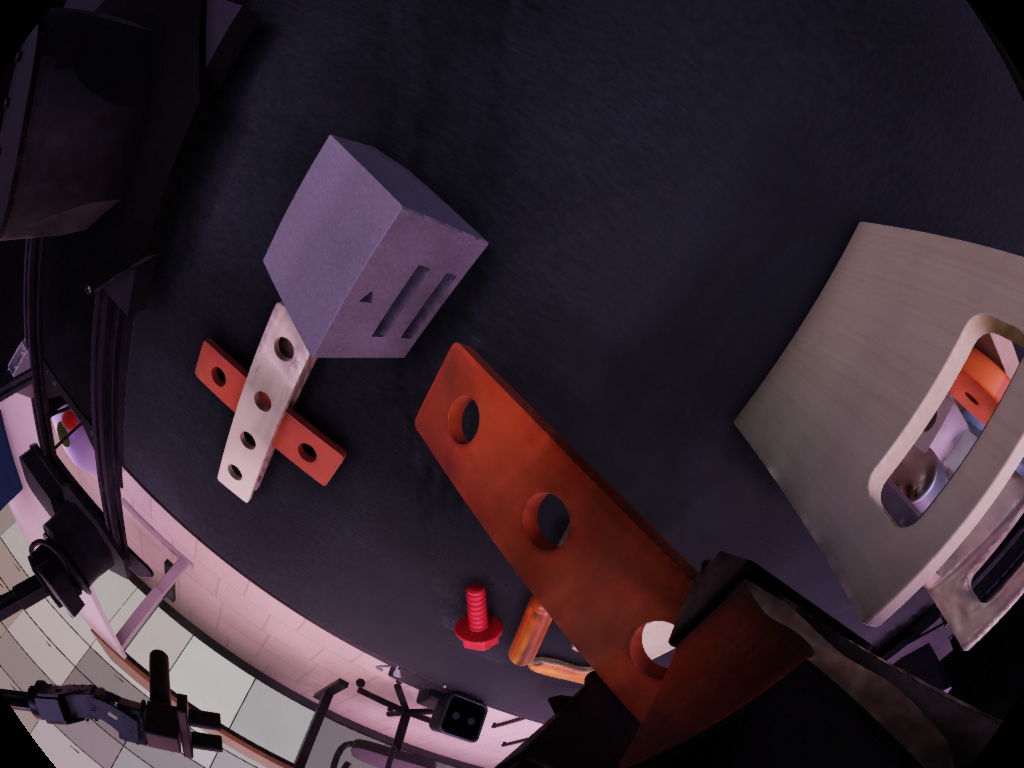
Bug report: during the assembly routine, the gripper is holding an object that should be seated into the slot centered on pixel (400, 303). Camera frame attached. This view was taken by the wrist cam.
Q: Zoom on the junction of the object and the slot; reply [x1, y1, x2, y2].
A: [270, 140, 780, 650]
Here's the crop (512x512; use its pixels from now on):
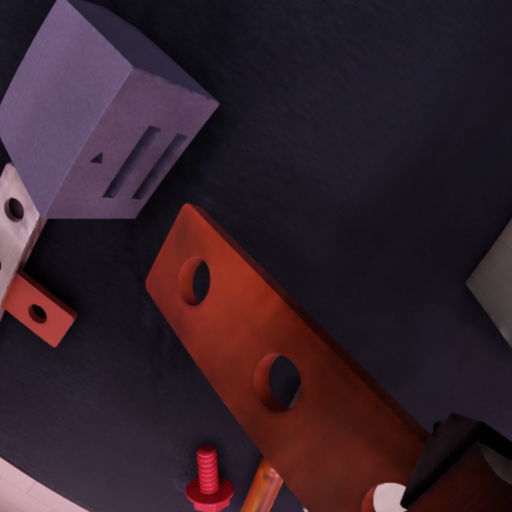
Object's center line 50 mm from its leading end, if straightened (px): [279, 382]

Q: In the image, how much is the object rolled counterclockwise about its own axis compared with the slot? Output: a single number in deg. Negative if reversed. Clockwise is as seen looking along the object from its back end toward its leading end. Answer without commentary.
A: 2

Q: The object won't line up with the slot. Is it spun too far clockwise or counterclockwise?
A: It's spun 2° too far counterclockwise.

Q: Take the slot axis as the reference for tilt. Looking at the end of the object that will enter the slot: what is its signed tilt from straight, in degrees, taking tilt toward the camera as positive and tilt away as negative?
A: -22°
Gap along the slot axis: 34.3 mm

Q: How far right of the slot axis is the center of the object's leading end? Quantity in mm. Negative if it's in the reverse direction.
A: -5.9
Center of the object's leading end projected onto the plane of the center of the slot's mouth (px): [113, 170]

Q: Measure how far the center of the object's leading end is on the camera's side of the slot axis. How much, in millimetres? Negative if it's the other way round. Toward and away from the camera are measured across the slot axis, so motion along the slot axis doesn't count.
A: 3.2

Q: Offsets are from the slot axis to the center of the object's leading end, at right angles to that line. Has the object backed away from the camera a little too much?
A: No
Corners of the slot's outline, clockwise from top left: [149, 125], [161, 128], [114, 198], [101, 197]
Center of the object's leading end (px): [169, 245]
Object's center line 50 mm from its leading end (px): [270, 369]
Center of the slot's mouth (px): [130, 163]
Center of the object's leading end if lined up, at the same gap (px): [188, 236]
